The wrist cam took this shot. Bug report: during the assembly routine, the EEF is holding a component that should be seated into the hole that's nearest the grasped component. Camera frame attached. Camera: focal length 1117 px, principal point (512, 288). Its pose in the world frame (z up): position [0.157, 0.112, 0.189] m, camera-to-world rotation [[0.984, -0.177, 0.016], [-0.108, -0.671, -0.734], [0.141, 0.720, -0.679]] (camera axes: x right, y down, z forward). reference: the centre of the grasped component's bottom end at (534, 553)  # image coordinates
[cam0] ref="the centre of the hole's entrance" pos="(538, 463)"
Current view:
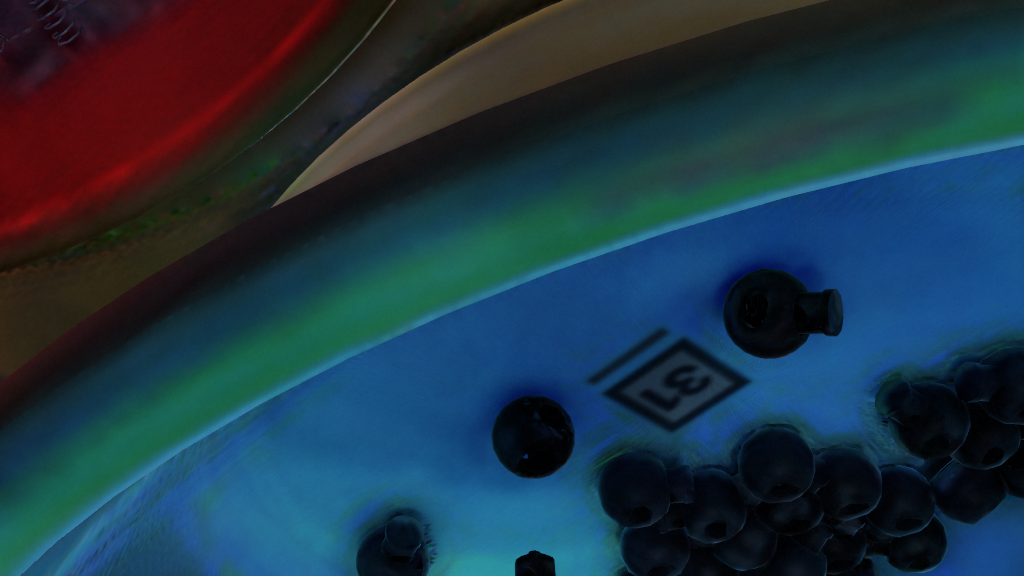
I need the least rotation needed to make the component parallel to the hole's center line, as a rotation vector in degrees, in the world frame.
[-3, 6, 0]
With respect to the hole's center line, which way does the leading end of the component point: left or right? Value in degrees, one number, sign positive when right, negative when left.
6
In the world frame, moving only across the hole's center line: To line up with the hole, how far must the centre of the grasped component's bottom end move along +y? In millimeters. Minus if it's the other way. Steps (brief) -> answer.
Move right ≈ 4.2 mm, along [1.00, 0.00, 0.00]
Move farther from the camera ≈ -4.6 mm, along [0.00, -1.00, 0.00]
y: 4.2 × 0.0 + -4.6 × -1.0 = 4.6 mm
Answer: 4.6
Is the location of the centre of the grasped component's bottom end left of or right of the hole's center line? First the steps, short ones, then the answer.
Leading end at (534, 553), hole at (538, 463)
Gap along the axis ≈ 18.3 mm
Pushed straight in, it lands at (521, 478)
Its miss has a component of 19.5 px left
Scale that way ≈ 4.64 px/mm
Offset = 19.5 / 4.64 = 4.2 mm
Answer: left
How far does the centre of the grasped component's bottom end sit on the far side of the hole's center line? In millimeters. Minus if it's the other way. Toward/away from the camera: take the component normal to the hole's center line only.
4.6
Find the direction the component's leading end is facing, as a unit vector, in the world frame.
[0.11, 0.04, -0.99]
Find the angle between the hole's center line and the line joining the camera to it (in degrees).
56°
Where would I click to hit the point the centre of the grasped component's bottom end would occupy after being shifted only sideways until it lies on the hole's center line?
(552, 538)
